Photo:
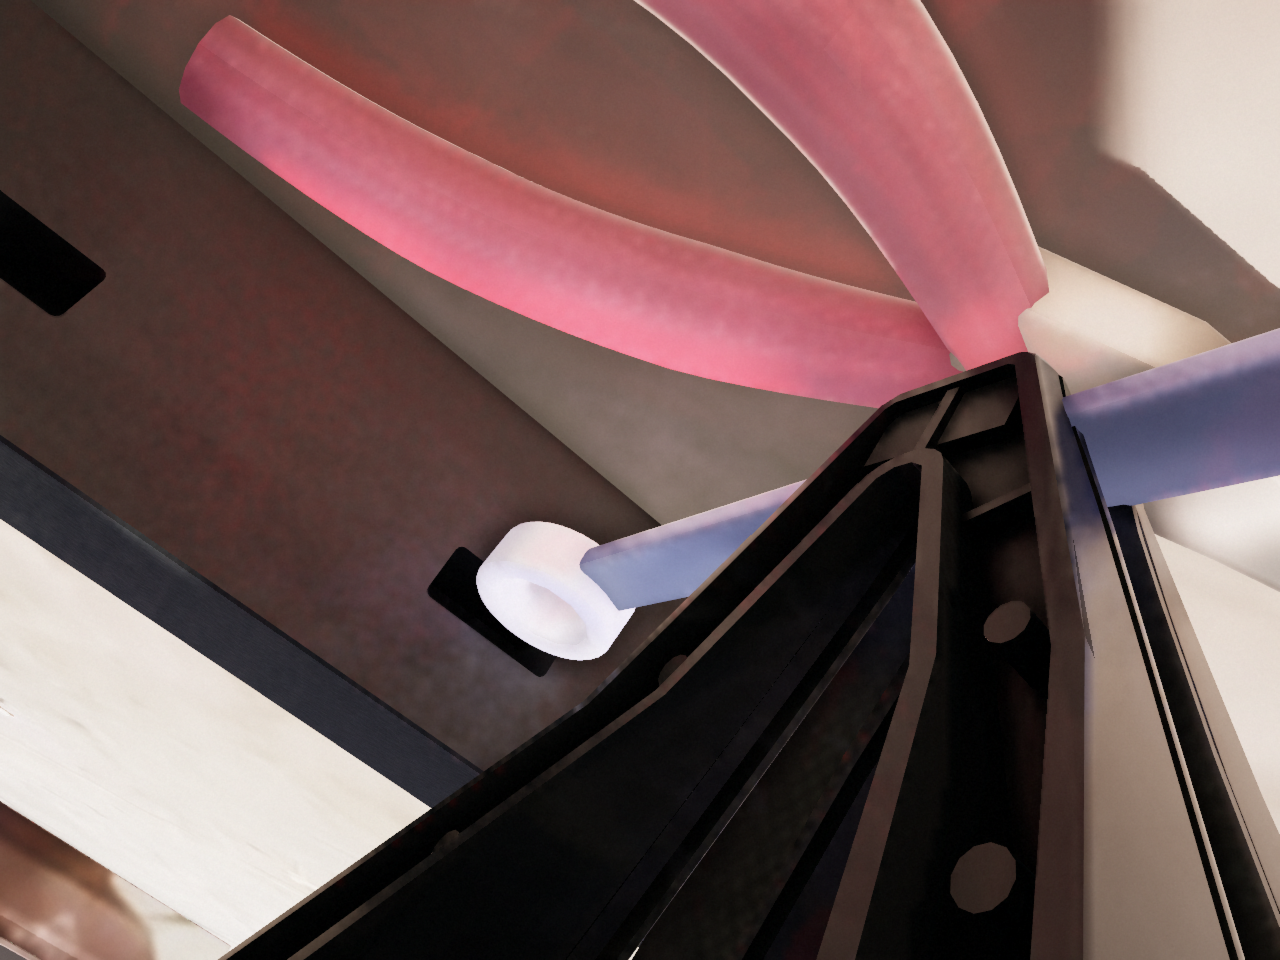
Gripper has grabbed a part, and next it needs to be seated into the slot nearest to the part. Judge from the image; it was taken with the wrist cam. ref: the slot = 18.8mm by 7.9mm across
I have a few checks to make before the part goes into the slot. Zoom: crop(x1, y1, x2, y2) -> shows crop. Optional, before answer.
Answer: crop(310, 320, 750, 760)
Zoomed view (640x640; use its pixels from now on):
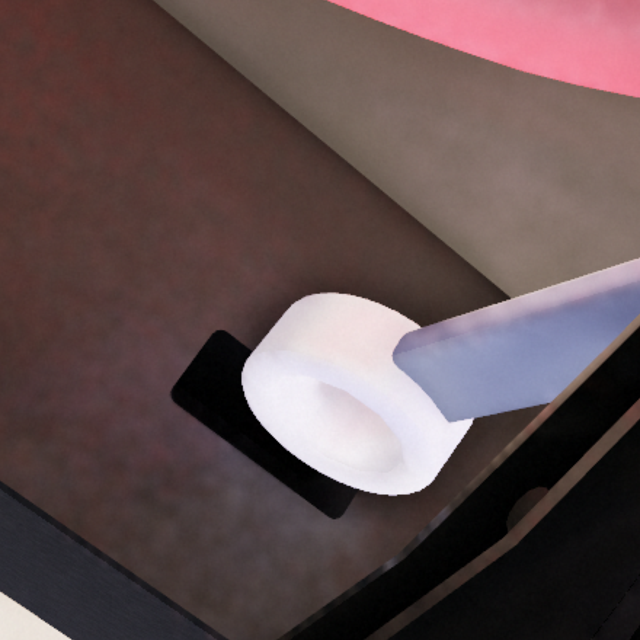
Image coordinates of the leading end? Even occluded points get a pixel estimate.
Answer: (298, 413)
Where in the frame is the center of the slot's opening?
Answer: (278, 424)
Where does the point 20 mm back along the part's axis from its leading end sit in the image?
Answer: (444, 375)
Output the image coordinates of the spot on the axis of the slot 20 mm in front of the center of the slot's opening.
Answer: (396, 378)
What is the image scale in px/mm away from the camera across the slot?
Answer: 10.6
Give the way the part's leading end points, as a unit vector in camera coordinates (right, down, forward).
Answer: [-0.62, 0.23, 0.75]
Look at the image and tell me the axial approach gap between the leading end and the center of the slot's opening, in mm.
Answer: 3.8
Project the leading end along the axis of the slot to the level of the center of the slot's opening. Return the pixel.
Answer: (278, 421)
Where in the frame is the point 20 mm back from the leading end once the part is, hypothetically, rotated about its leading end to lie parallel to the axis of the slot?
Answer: (422, 364)
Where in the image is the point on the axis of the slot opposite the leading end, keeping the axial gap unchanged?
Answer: (298, 416)
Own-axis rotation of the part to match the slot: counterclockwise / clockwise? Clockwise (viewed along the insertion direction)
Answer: Counterclockwise
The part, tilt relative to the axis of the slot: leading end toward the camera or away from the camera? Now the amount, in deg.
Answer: 4 degrees toward
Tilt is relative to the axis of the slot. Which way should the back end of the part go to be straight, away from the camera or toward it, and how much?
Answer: Toward the camera, 4 degrees.
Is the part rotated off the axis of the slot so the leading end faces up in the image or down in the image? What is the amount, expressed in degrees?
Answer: 4 degrees up
